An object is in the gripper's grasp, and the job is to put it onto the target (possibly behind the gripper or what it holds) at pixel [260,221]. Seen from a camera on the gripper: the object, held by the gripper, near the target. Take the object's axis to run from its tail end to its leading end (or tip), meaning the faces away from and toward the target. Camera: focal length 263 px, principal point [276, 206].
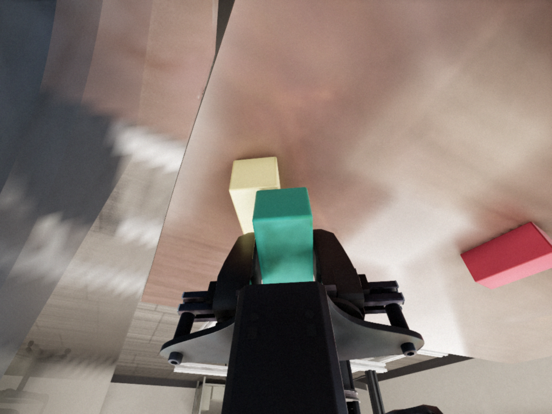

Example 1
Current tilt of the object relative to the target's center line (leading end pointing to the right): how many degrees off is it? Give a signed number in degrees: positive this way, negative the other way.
1
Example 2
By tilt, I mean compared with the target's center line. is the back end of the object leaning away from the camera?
no
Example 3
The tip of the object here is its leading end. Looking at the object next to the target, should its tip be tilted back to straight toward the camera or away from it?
Its tip should be tilted back toward the camera.
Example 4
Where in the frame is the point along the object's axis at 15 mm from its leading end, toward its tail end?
[285, 246]
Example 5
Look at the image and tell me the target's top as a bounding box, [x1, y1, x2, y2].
[227, 185, 286, 249]
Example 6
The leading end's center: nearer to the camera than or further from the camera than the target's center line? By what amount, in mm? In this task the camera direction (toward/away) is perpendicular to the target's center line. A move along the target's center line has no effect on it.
nearer, 3 mm
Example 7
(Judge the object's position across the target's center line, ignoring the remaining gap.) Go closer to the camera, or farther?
Farther.
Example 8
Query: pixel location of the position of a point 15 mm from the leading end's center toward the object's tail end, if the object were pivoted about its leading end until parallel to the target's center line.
[285, 250]
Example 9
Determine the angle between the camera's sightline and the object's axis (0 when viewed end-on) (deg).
39°
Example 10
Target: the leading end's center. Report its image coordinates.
[284, 230]
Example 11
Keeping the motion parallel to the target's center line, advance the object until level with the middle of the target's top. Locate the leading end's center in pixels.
[284, 219]
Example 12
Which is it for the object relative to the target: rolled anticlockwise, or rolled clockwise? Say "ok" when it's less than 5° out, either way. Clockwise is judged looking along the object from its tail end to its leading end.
ok
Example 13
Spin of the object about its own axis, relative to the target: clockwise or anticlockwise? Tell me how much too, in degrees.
clockwise, 1°
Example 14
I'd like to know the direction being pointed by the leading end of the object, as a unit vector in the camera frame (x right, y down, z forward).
[0.00, -0.55, 0.83]
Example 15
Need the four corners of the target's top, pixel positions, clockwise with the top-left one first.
[227, 189], [277, 185], [286, 246], [247, 249]
